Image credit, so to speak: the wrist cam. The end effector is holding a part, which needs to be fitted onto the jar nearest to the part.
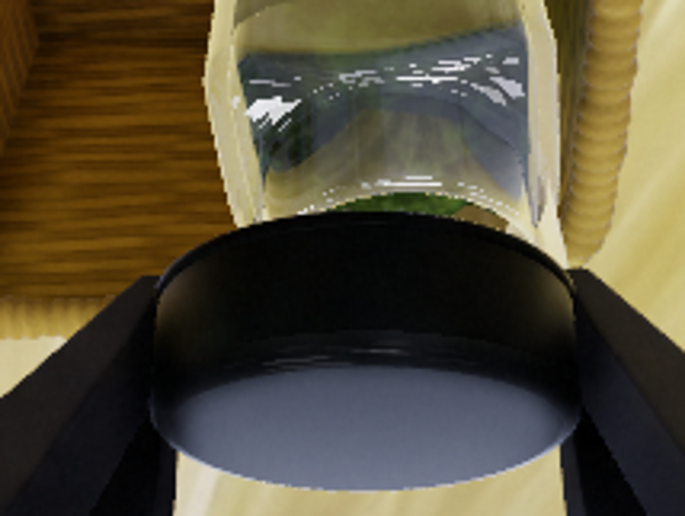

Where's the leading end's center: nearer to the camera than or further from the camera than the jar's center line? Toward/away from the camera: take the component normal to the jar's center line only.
nearer

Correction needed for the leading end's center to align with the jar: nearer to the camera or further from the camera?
further

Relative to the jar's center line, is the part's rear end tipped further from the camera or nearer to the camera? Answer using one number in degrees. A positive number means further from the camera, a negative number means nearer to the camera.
15
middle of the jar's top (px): (400,302)
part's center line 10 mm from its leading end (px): (365,405)
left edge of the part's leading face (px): (158,316)
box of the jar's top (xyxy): [232, 179, 567, 399]
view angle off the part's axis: 65°
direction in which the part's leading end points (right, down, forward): [-0.02, -0.79, 0.61]
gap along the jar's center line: 6 mm
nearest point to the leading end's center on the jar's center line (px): (403,344)
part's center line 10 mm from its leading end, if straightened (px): (367,393)
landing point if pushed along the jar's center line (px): (363,273)
